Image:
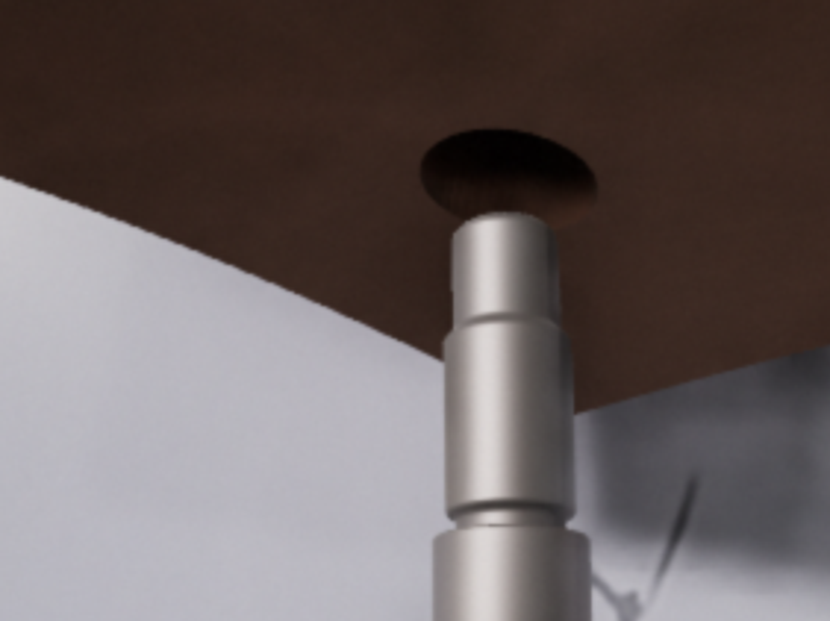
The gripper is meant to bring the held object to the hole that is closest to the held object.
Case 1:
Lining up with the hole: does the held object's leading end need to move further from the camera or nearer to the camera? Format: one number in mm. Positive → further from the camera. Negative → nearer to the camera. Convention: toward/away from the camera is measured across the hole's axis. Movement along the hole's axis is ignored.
4.7

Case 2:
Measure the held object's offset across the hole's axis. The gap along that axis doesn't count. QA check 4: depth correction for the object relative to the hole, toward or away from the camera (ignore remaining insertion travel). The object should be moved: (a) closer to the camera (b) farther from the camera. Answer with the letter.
b

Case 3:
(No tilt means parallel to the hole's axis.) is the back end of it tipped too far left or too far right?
right

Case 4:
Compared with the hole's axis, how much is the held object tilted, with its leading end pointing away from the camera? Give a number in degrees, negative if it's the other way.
-7

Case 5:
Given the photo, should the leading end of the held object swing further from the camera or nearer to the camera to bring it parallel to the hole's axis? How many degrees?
7° further

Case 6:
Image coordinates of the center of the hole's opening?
(508, 183)

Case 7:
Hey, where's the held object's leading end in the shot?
(504, 230)

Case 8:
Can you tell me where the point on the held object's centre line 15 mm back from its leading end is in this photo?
(508, 411)

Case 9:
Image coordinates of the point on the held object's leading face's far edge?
(500, 251)

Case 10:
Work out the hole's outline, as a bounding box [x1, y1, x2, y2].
[419, 128, 598, 232]

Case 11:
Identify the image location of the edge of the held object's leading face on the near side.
(509, 206)

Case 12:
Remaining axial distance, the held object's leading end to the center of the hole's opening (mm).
8.1 mm

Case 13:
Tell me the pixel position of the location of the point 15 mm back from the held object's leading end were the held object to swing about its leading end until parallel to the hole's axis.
(477, 399)

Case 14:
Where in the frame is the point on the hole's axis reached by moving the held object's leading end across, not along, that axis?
(495, 261)

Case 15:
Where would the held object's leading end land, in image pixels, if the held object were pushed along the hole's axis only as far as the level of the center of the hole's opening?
(517, 150)
